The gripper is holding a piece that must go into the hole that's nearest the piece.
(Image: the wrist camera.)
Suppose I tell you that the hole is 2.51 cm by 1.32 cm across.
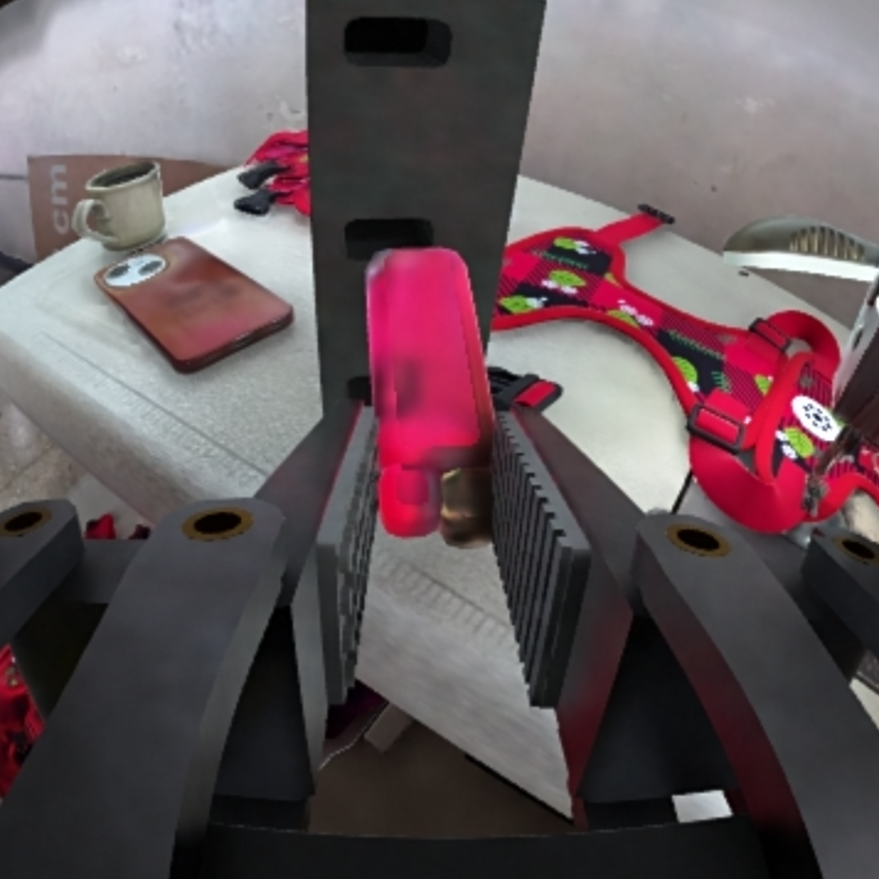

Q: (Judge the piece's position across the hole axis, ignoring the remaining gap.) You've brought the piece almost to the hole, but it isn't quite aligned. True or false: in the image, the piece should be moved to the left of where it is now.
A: True

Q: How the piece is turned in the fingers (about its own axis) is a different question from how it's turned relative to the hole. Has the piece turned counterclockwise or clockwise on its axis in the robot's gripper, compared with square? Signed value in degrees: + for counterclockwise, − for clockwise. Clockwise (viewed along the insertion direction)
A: -1

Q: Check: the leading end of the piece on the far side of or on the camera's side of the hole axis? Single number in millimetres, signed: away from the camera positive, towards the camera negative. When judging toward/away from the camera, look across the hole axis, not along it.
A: -2

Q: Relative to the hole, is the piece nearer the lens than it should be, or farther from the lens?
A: Nearer

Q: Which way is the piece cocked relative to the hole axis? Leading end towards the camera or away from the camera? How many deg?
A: 14° towards
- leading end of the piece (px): [413, 259]
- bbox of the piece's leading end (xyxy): [373, 244, 454, 275]
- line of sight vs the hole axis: 26°
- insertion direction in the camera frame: [-0.15, -0.84, 0.52]
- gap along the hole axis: 21 mm
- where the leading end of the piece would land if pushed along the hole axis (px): [403, 227]
